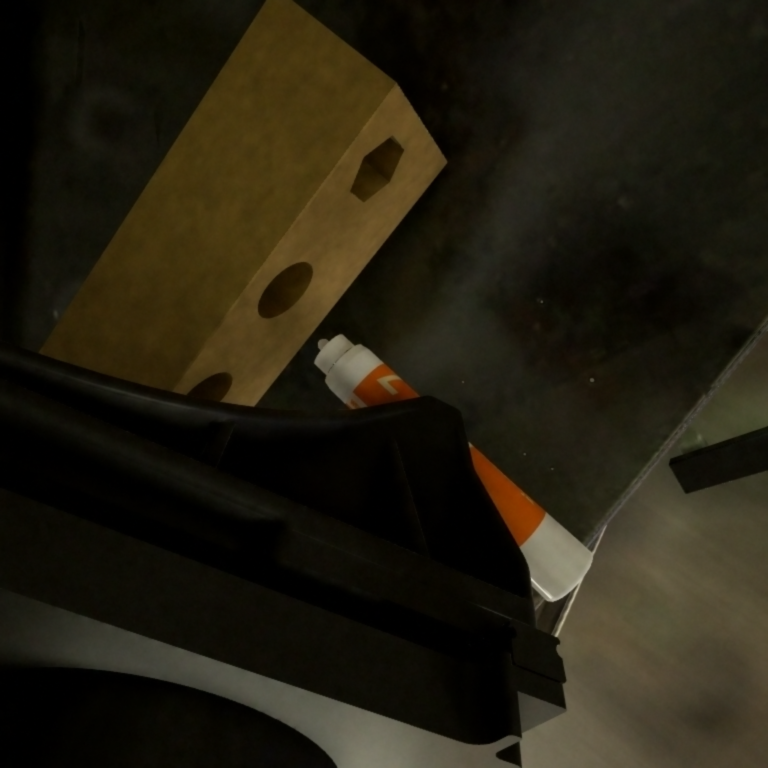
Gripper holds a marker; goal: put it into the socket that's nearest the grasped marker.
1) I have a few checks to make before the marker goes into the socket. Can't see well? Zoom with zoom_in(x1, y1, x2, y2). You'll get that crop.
zoom_in(180, 210, 420, 450)
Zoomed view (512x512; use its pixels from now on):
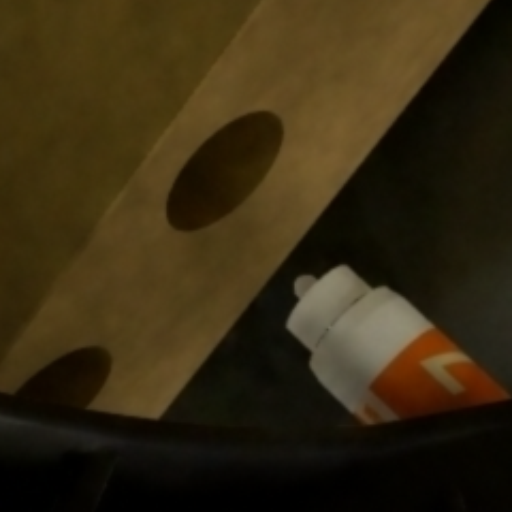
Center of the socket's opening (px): (226, 172)
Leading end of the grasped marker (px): (297, 279)
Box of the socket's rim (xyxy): [165, 111, 283, 231]
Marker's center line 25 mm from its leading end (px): (421, 395)
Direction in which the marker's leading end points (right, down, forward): [-0.72, -0.68, 0.15]
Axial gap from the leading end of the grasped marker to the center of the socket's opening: 20 mm
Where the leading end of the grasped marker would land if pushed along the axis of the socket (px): (207, 191)
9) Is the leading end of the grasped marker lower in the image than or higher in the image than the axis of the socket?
Lower
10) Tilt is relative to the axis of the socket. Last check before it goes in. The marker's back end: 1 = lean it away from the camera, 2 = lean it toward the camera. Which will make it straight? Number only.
2
